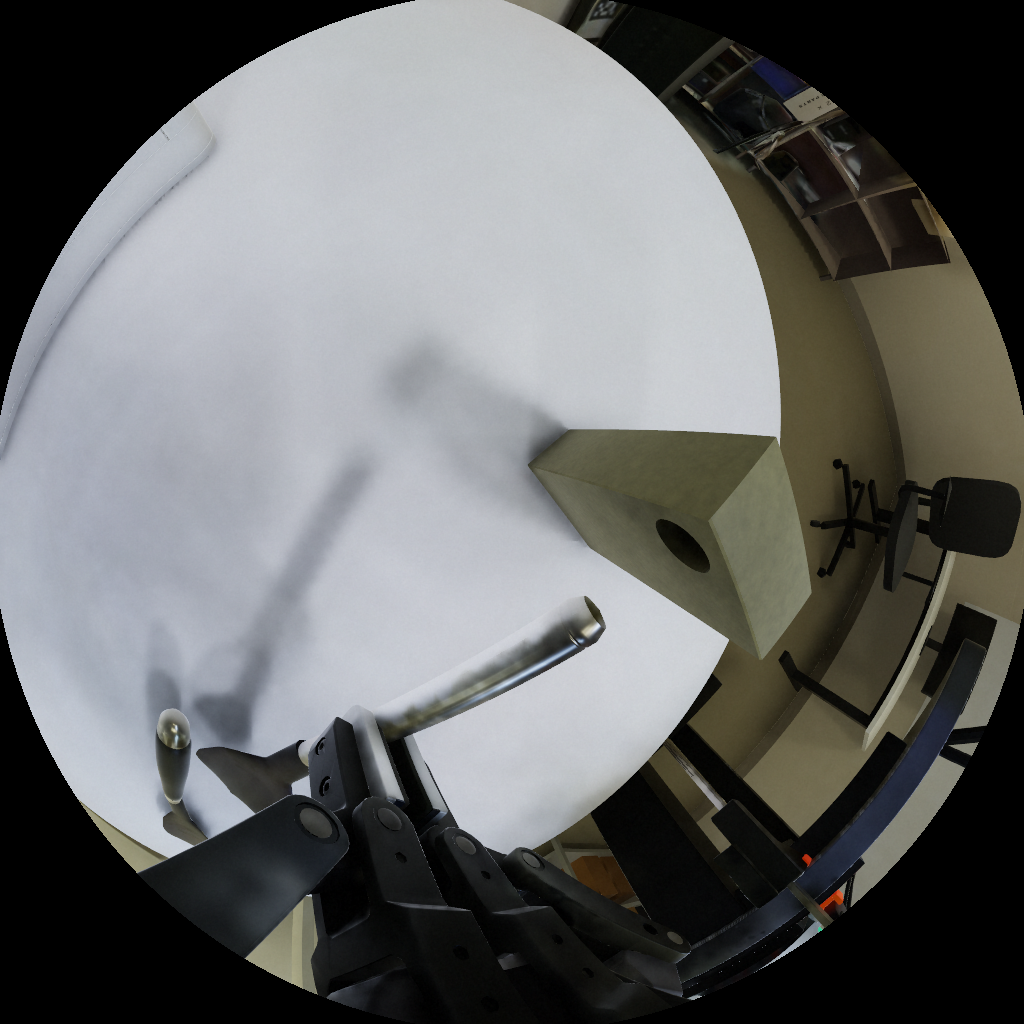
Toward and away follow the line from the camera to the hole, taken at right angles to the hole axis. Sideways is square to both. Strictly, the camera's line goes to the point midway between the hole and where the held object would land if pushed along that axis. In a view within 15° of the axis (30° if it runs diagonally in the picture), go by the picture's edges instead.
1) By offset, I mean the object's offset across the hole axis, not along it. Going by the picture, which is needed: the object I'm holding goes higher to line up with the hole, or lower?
lower
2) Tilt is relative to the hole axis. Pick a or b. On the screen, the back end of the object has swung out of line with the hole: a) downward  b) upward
b
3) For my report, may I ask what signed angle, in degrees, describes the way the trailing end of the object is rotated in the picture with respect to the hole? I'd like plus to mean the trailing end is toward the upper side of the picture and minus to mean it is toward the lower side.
+8.0°
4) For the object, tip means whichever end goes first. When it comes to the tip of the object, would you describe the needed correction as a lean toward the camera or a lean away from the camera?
Away
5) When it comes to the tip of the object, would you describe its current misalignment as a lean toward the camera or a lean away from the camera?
Toward
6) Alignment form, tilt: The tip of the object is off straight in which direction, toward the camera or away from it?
The tip is off straight by 12.3° toward the camera.
